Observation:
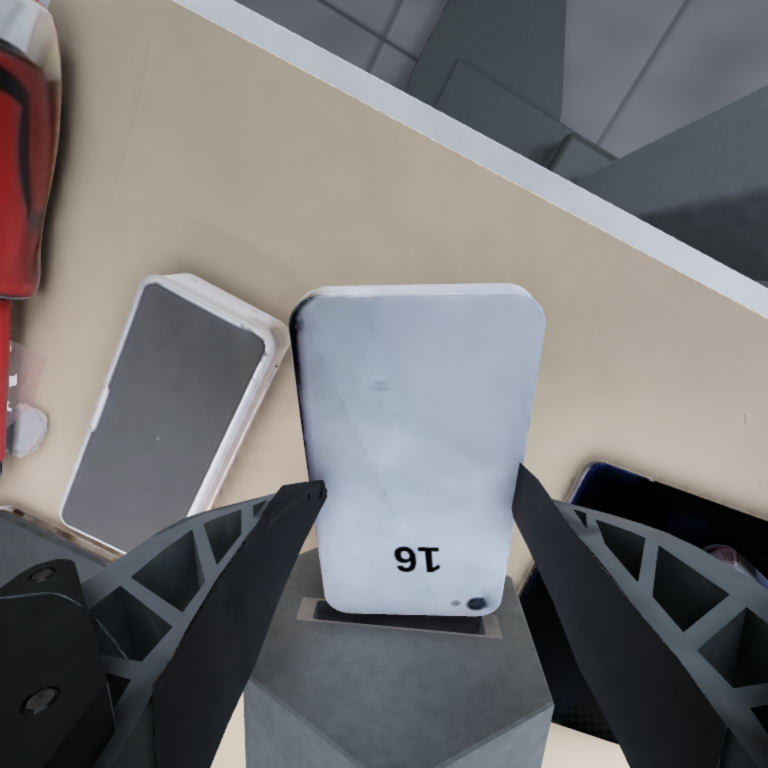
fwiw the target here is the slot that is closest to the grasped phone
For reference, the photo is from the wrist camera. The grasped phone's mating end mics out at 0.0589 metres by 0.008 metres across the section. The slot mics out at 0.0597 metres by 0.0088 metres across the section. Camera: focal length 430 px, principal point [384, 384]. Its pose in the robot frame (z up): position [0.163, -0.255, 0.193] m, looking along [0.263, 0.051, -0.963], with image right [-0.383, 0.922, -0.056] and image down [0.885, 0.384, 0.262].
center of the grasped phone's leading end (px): [411, 604]
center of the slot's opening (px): [398, 617]
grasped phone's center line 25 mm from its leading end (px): [411, 555]
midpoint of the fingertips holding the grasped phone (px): [414, 480]
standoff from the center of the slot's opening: 5.7 mm
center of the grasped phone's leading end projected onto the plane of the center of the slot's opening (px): [410, 618]
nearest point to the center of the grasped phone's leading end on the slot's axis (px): [399, 603]
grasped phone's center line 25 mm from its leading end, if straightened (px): [417, 543]

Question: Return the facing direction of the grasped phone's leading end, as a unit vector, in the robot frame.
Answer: [0.89, 0.39, -0.22]

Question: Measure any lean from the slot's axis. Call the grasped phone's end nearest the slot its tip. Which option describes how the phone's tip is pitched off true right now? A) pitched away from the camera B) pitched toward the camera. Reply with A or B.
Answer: A

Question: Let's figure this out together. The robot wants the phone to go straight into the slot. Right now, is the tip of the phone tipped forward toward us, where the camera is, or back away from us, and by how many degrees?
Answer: Back away from us, 13 degrees.

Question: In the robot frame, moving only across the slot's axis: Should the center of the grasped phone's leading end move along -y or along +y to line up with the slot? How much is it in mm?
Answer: 3.9 mm -y

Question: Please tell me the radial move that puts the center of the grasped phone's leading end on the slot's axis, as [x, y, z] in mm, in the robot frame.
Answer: [1.4, -3.9, -0.1]

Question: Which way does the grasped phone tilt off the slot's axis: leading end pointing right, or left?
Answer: right

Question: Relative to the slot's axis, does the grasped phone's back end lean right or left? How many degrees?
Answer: 3° left
